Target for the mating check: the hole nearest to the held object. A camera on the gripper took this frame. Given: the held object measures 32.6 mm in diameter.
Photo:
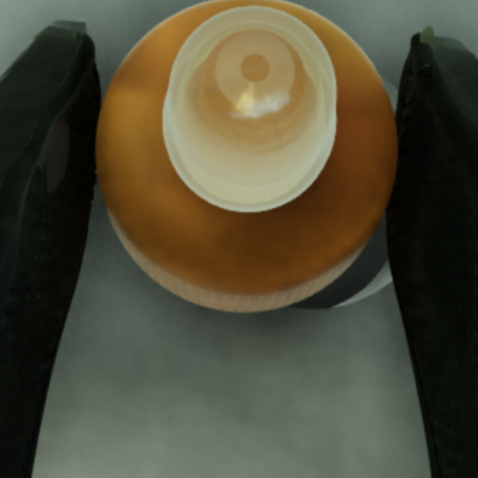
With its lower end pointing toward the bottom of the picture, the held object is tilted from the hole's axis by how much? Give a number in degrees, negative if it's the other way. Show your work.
Lower end at (244, 163)
30 mm back along its center line: (247, 103)
If it were straight, that would be at (251, 110)
The difference has a component of 7.8 px toward the top of the picture
At about 11.22 px/mm, that's 7.8 / 11.22 = 0.7 mm
Its upper end leans asin(0.7 / 30) = 1° that way, so its lower end points toward the bottom of the picture
Answer: 1

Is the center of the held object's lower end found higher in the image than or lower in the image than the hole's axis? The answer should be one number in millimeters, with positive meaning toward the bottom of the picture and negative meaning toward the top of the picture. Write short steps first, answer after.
Lower end at (244, 163), hole at (310, 175)
Gap along the axis ≈ 17.7 mm
Pushed straight in, it lands at (241, 184)
Its miss has a component of 8.8 px toward the bottom of the picture
Scale that way ≈ 7.69 px/mm
Offset = 8.8 / 7.69 = 1.1 mm
Answer: 1.1

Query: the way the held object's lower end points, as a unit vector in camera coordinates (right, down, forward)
[-0.01, 0.35, 0.94]

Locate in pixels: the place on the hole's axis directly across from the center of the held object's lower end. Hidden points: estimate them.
(322, 153)
